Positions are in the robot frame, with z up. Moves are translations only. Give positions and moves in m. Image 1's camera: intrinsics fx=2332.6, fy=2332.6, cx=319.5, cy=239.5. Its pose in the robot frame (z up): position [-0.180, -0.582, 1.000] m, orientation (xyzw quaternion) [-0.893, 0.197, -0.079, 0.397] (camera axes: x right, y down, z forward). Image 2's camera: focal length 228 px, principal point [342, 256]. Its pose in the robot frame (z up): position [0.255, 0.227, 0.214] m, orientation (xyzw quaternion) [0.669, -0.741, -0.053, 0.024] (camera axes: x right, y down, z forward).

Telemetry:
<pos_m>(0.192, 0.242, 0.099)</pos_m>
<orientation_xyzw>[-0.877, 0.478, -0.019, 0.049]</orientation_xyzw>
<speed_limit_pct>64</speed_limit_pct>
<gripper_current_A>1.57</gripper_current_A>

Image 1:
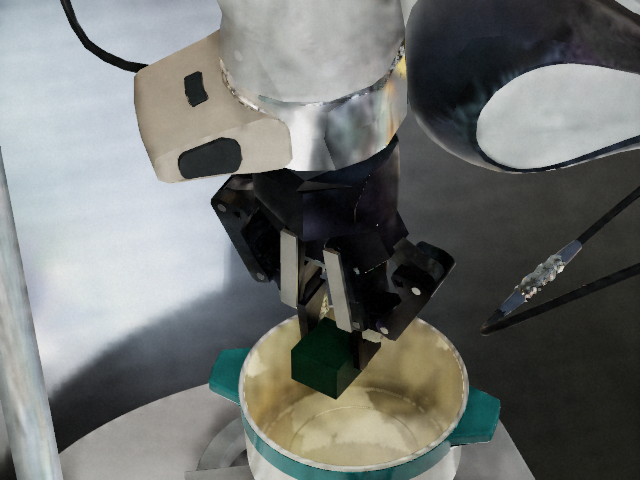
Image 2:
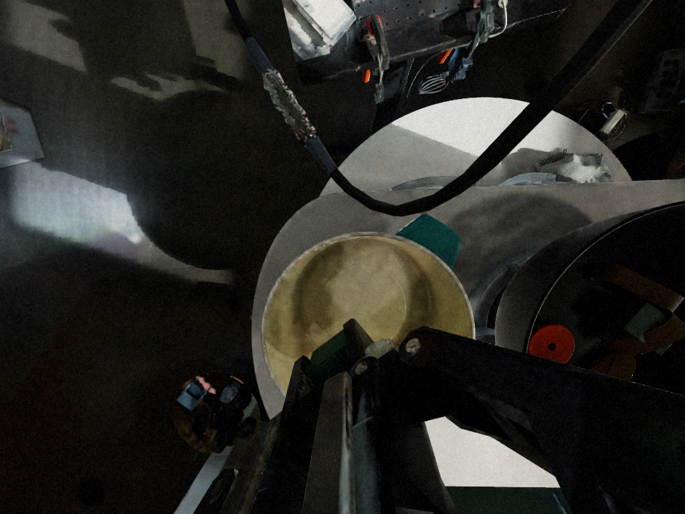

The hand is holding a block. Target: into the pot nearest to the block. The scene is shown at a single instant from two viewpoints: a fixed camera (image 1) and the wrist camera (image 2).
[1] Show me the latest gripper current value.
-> 1.57 A
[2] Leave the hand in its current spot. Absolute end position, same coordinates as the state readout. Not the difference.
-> (0.192, 0.242, 0.099)
